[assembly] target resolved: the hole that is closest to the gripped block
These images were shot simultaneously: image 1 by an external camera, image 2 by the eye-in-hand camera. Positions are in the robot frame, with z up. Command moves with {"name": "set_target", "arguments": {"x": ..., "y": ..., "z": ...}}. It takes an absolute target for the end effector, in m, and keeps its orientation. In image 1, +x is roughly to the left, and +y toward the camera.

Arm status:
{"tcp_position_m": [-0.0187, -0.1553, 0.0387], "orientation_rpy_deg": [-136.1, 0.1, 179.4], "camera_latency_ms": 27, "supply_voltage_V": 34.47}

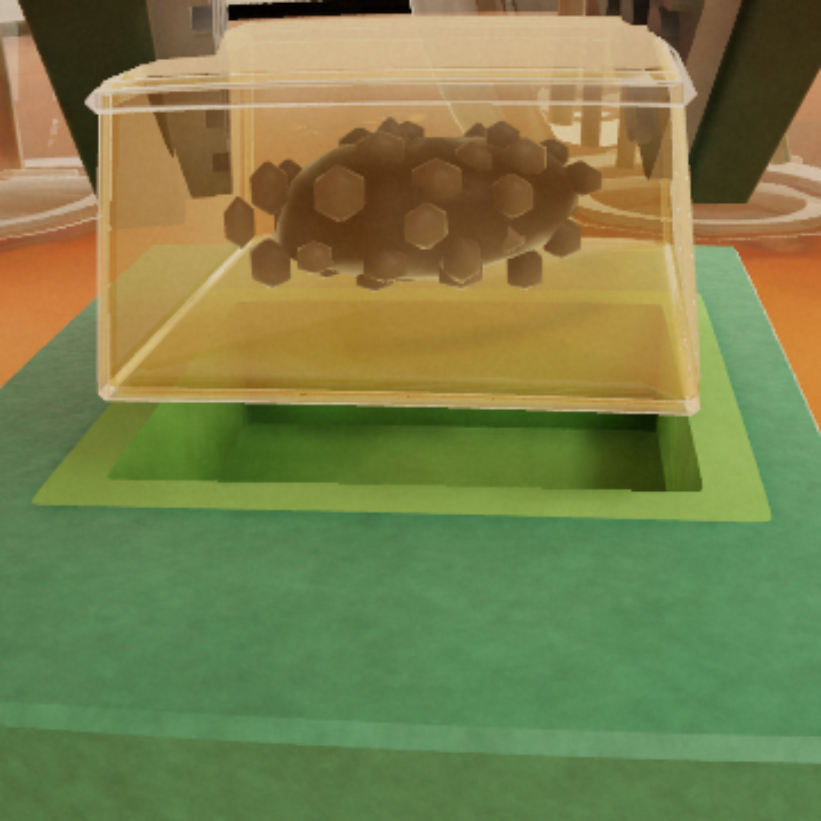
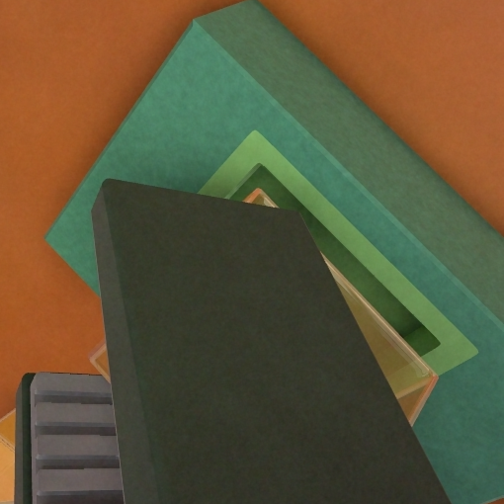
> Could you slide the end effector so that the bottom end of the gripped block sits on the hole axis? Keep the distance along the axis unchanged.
{"name": "set_target", "arguments": {"x": -0.0187, "y": -0.1568, "z": 0.0387}}
